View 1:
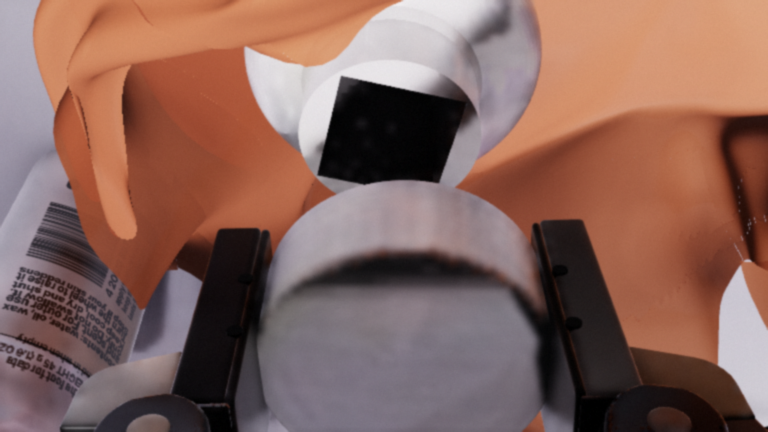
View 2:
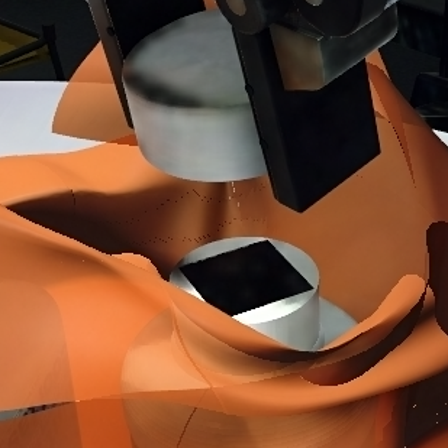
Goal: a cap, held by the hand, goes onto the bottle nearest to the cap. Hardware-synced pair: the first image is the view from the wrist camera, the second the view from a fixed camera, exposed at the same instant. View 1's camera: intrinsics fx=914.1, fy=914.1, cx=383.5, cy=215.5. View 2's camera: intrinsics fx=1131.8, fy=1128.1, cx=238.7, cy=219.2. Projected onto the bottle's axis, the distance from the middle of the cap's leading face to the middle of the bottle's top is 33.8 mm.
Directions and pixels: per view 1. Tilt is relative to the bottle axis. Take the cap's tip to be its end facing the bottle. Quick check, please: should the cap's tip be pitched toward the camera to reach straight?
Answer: Yes

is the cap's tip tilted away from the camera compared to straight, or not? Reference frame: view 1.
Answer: yes

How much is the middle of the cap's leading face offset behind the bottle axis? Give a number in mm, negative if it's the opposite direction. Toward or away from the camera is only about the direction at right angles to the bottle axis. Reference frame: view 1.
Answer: 3

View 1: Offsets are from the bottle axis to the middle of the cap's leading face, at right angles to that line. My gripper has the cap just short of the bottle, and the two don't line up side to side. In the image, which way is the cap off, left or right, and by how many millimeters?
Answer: Right, 3 mm

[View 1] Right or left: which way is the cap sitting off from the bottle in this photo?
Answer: right
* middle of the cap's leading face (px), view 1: [404, 297]
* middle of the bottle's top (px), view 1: [389, 138]
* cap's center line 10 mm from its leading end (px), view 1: [404, 344]
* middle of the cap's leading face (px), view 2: [238, 122]
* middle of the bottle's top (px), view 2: [243, 278]
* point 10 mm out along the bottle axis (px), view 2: [241, 237]
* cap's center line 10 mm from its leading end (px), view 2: [230, 77]
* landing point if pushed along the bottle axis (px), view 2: [246, 266]
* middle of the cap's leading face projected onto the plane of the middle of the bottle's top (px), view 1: [406, 153]
